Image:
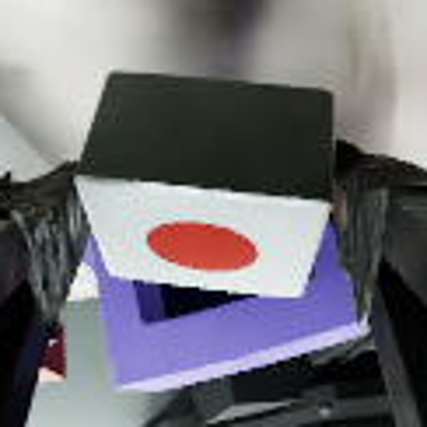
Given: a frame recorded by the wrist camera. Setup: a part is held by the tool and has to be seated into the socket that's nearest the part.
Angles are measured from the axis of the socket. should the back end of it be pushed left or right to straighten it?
left

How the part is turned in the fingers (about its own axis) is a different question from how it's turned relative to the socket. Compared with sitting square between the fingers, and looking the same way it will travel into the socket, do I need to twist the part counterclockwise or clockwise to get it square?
counterclockwise

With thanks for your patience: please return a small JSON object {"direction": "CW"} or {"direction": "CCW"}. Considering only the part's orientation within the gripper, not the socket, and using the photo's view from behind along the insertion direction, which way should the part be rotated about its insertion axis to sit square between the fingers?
{"direction": "CCW"}

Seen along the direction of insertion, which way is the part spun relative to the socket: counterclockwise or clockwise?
It's spun clockwise.

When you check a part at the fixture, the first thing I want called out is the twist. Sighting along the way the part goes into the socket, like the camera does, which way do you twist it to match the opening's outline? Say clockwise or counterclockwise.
counterclockwise

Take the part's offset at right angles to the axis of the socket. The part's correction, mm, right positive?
-1.9 mm

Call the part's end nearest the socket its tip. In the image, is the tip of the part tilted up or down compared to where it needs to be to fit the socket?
down
